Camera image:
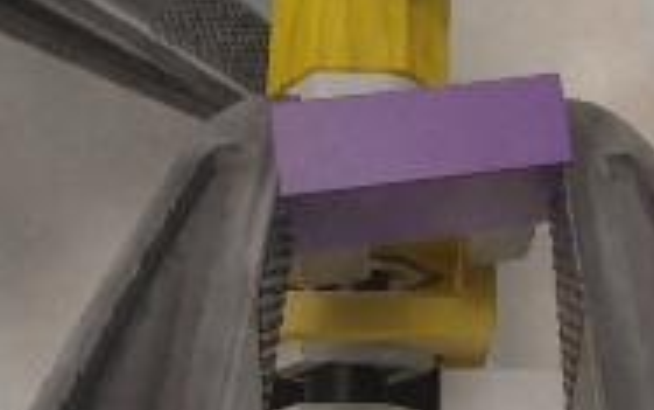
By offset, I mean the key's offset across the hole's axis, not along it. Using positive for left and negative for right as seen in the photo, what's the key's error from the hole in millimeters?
-7 mm

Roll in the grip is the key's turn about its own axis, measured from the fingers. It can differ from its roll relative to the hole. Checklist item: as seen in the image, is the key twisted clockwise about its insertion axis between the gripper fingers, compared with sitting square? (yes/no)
No

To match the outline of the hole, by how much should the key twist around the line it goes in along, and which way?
Clockwise, 8°.
